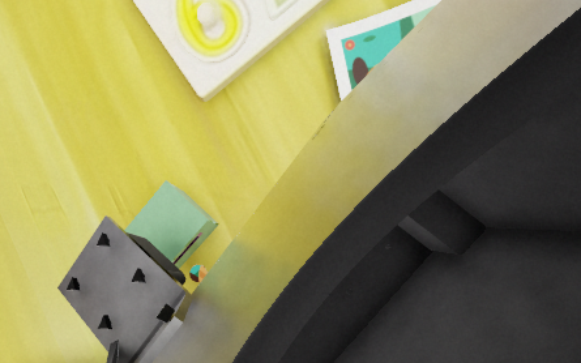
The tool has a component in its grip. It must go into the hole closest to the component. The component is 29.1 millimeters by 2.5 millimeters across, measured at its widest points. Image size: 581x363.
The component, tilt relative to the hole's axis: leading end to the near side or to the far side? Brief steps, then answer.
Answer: If it were straight, the component would be seen about 81° from end-on
It's seen about 89° from end-on
Its rear end leans 89 - 81 = 8° to the far side, so its leading end points to the near side
Final answer: near side
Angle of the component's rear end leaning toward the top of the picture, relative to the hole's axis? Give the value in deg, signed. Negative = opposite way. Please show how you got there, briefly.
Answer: Leading end at (191, 268)
10 mm back along its center line: (205, 278)
If it were straight, that would be at (204, 280)
The difference has a component of 2.2 px toward the top of the picture
At about 1.79 px/mm, that's 2.2 / 1.79 = 1.2 mm
Its rear end leans asin(1.2 / 10) = 7° that way, so its leading end points toward the bottom of the picture
Final answer: +7
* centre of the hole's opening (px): (179, 256)
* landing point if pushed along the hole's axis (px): (178, 255)
